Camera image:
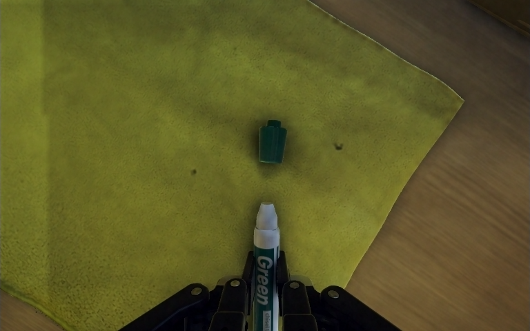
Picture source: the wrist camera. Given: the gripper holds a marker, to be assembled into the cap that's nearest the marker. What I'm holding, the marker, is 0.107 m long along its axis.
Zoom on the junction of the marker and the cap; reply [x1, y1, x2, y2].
[210, 140, 350, 280]
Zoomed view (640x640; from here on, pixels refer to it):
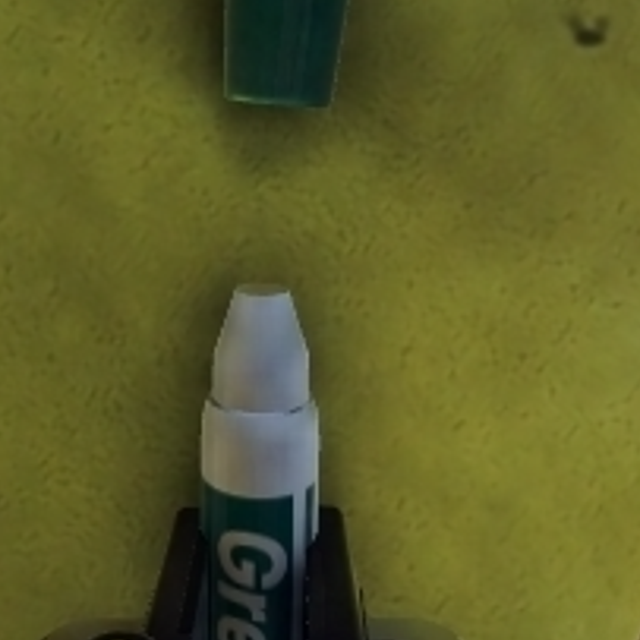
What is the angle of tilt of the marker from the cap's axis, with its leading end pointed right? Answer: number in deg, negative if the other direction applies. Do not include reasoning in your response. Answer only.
-4
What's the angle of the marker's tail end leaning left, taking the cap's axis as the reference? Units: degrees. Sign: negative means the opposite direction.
-4
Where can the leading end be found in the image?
[261, 289]
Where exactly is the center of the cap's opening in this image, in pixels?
[277, 103]
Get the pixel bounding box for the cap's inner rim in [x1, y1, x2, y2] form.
[229, 98, 327, 107]
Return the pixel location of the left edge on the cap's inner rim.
[228, 99]
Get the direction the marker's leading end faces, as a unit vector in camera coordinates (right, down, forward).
[0.01, -1.00, -0.05]
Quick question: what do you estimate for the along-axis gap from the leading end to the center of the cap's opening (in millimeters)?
28.1
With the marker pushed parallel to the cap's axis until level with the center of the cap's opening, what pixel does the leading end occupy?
[277, 103]
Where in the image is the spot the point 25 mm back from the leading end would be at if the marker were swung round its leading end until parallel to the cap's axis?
[247, 451]
